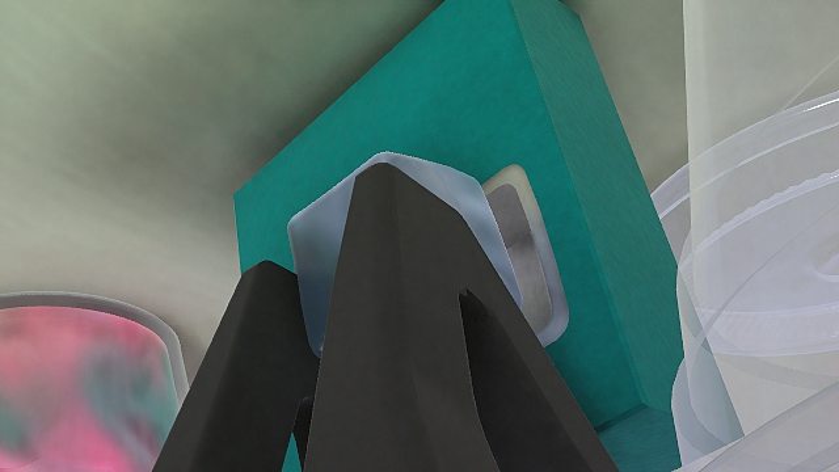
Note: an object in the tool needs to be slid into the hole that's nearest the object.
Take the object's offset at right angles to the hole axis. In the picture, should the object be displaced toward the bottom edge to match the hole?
Yes

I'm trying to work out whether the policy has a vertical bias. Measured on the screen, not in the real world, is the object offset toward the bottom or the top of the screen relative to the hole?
Top

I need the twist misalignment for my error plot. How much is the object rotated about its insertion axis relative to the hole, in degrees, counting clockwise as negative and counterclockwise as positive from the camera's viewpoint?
-3°

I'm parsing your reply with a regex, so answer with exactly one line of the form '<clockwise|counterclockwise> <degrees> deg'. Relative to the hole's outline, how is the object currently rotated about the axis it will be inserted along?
clockwise 3 deg

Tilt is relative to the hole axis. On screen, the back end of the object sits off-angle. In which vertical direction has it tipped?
Down

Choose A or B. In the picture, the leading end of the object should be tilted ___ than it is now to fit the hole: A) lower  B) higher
A

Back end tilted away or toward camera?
toward
